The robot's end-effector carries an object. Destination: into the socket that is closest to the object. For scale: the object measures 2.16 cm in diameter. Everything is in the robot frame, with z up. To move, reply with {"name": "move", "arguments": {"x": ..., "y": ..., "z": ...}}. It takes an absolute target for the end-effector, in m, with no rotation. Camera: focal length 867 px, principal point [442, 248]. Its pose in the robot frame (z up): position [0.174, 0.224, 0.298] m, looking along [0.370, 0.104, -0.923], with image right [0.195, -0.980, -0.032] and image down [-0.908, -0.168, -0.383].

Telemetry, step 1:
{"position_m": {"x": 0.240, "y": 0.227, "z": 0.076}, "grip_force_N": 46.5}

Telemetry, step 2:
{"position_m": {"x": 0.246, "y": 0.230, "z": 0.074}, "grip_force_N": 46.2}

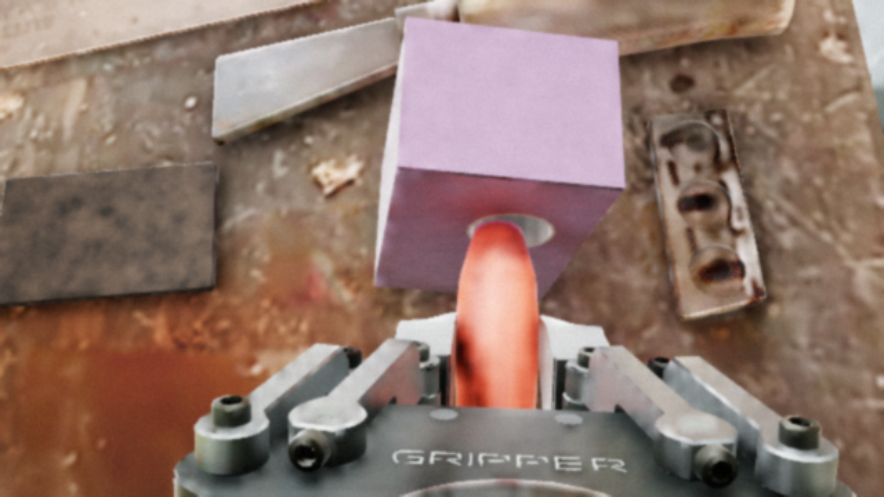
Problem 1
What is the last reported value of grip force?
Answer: 46.2 N

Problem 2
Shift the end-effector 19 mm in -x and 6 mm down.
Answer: {"name": "move", "arguments": {"x": 0.227, "y": 0.230, "z": 0.068}}

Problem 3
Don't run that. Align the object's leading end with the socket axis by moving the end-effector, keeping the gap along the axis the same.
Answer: {"name": "move", "arguments": {"x": 0.247, "y": 0.226, "z": 0.061}}
